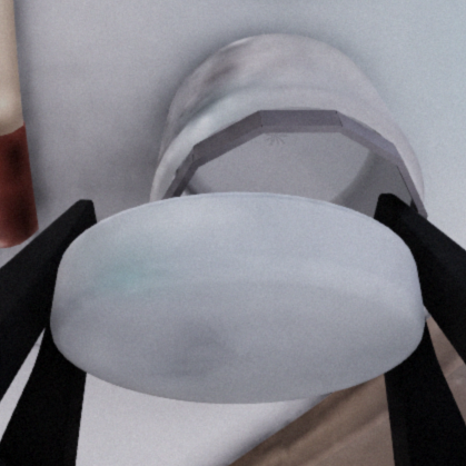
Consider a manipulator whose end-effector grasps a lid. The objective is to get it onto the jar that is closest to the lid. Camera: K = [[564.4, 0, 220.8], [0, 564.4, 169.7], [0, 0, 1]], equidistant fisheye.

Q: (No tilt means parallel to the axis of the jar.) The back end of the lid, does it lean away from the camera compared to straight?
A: Yes
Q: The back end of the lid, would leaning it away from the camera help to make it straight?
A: No
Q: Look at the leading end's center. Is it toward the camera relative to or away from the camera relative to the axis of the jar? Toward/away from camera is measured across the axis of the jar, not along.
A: toward
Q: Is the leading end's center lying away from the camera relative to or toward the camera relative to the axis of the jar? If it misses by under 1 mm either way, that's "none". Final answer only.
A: toward
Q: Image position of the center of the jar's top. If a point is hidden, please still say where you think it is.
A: (294, 248)
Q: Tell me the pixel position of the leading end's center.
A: (237, 298)
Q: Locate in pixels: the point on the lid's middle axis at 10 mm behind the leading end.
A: (237, 353)
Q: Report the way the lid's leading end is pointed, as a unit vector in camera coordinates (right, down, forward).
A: [0.01, -0.78, 0.63]
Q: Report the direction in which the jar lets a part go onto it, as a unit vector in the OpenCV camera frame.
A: [0.01, -0.49, 0.87]
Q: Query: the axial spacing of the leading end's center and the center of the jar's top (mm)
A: 16.8
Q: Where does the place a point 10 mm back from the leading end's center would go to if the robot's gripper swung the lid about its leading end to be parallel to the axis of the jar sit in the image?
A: (238, 341)
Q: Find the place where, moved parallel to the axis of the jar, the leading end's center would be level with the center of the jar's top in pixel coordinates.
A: (236, 240)
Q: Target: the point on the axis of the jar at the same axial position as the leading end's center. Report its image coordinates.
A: (303, 306)
